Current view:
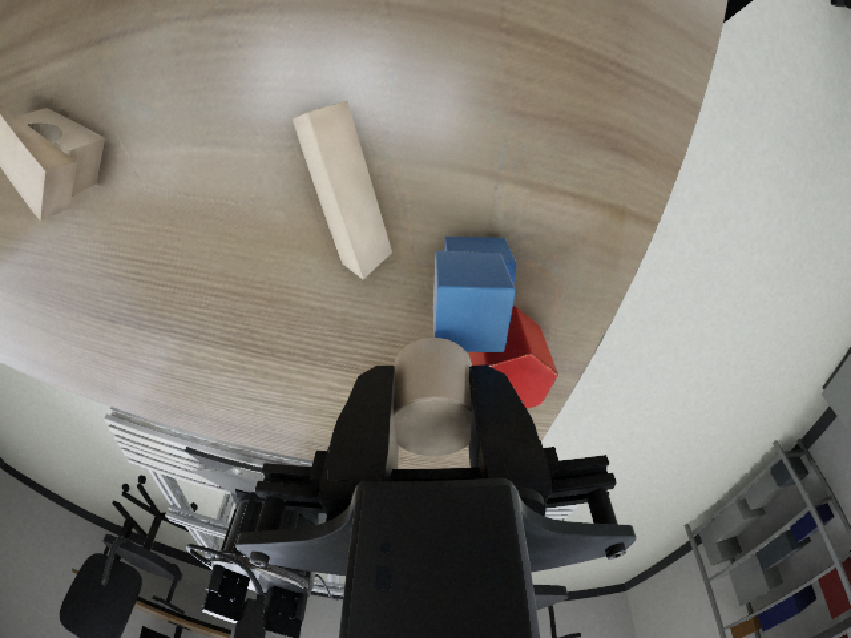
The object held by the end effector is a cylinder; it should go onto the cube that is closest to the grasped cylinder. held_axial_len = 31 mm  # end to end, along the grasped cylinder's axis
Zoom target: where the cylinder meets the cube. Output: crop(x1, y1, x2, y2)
crop(320, 210, 620, 510)
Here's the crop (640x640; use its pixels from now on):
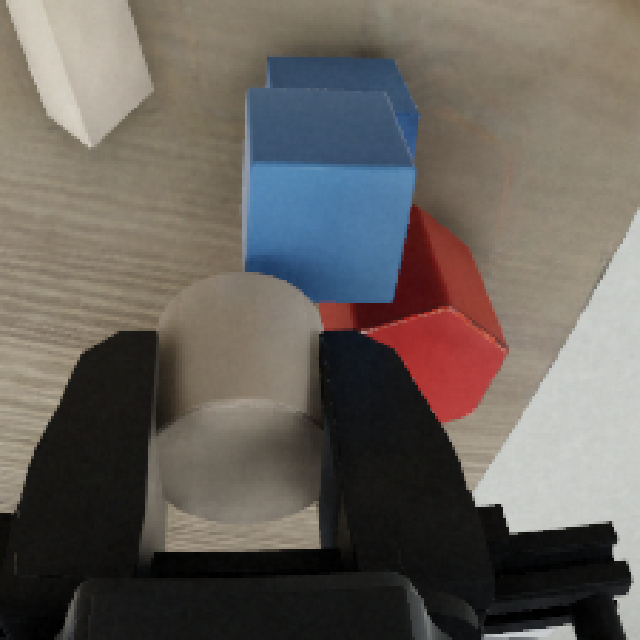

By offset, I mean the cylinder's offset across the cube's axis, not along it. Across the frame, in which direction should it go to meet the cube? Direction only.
right

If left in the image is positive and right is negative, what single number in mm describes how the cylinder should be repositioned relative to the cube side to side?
-16.3 mm

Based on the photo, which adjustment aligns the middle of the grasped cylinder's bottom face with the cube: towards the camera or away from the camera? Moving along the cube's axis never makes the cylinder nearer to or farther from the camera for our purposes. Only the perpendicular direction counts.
towards

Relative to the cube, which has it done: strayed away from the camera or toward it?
away
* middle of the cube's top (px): [327, 239]
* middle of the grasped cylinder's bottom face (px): [240, 335]
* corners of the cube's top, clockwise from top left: [249, 162], [419, 168], [394, 305], [242, 303]
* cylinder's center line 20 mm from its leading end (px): [241, 418]
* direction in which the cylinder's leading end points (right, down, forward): [0.00, -0.55, 0.84]
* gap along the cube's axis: 4.5 mm
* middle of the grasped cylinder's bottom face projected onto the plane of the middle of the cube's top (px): [240, 319]
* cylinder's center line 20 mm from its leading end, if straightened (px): [242, 420]
